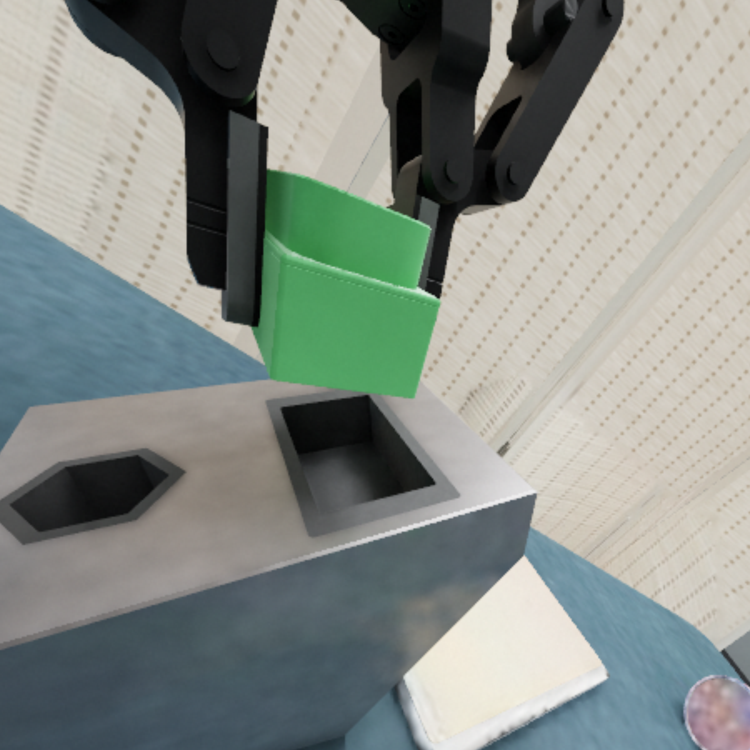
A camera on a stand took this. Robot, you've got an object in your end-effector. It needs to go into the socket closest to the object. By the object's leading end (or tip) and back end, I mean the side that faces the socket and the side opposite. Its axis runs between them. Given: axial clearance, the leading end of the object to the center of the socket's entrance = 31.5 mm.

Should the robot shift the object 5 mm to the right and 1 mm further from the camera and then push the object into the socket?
No. Tilt the object's back end 16° to the left and 3° nearer to the camera, pivoting on its leading end. Then make that move, and guide it straight in.

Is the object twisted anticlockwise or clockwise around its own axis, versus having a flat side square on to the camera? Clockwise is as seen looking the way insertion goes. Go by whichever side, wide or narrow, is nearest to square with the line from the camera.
Anticlockwise

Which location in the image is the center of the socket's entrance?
(349,441)

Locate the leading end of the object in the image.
(318,344)

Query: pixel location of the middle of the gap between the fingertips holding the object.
(323,312)

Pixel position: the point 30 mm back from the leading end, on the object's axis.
(336,219)

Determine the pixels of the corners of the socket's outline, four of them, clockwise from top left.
(279,407), (368,394), (437,484), (319,514)

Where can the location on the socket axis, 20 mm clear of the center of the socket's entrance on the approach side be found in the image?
(342,382)

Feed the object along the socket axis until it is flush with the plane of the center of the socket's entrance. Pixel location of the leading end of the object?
(333,444)

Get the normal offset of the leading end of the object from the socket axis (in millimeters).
5 mm

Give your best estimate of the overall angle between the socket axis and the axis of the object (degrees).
16°
